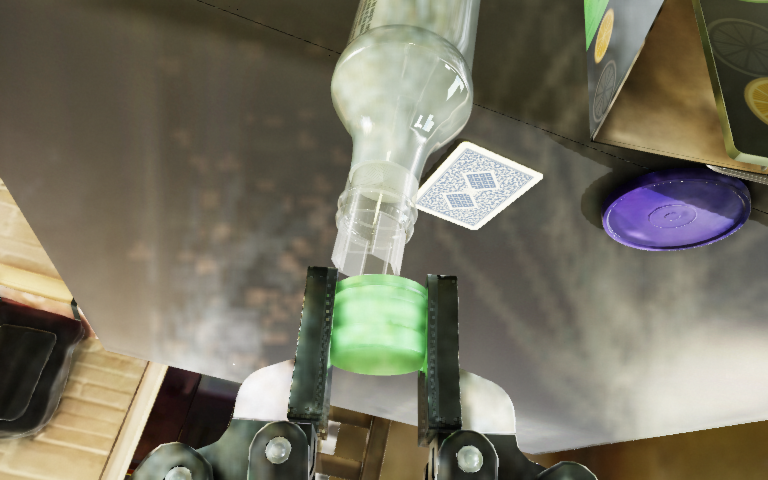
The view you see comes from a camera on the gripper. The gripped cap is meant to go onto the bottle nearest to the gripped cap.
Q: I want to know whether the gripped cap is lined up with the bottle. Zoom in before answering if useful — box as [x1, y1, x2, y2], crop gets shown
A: [220, 200, 490, 470]
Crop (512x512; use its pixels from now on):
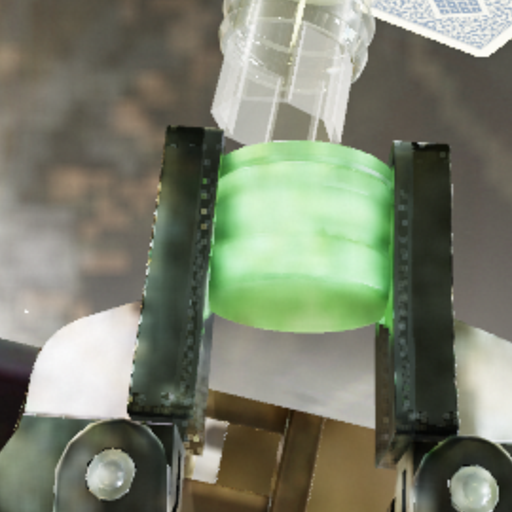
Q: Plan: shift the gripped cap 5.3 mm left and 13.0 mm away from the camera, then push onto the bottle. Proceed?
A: No. Swing the gripped cap's back end 8 degrees left, pivoting on its leading end. Then make that move, and guide it straight on.
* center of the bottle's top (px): (275,127)
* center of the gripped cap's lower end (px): (303,180)
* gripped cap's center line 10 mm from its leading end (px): (300,250)
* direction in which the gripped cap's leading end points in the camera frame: [0.04, -0.87, 0.50]
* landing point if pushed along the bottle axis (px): (319,95)
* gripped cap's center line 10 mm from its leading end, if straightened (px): (290,249)
